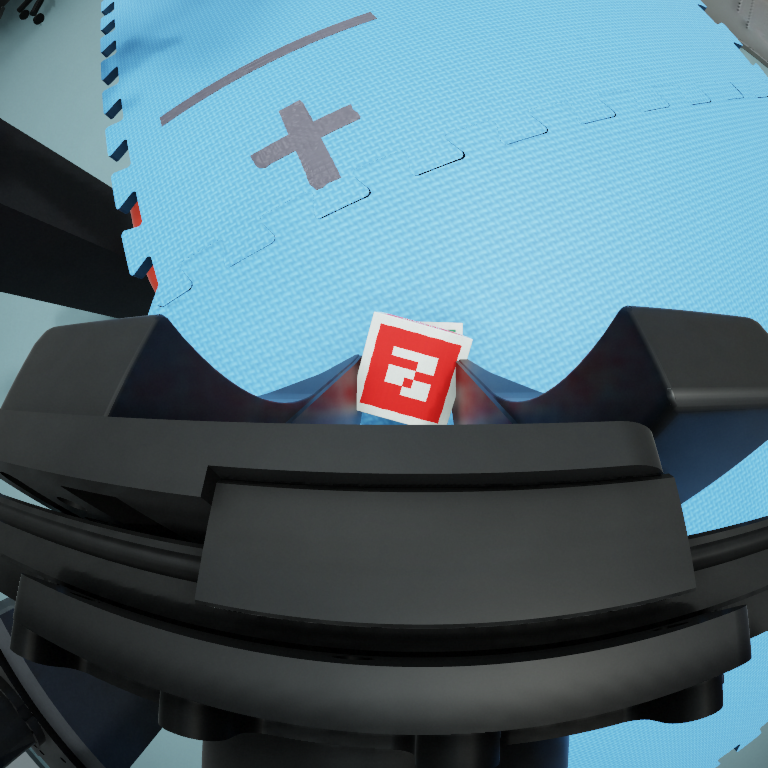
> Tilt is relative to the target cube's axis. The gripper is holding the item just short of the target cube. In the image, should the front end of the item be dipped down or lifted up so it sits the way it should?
down

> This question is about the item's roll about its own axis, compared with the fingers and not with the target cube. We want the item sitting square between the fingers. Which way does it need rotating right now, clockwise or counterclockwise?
It needs rotating counterclockwise, by 16°.

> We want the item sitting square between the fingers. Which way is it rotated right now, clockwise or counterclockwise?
Right now it's rotated clockwise, by 16°.

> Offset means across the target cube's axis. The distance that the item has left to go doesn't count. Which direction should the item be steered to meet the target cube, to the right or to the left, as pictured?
It should be steered to the right.

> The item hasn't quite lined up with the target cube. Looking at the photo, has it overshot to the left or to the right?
It has overshot to the left.

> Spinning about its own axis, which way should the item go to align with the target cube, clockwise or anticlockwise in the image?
It should go anticlockwise.

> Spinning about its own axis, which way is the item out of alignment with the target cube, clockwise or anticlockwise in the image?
It's out clockwise.

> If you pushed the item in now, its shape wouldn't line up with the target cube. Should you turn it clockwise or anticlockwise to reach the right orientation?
Turn it anticlockwise.

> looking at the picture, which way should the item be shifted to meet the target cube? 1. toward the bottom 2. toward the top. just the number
2

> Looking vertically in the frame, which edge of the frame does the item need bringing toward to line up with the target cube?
The top edge

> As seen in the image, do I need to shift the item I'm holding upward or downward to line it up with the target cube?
upward
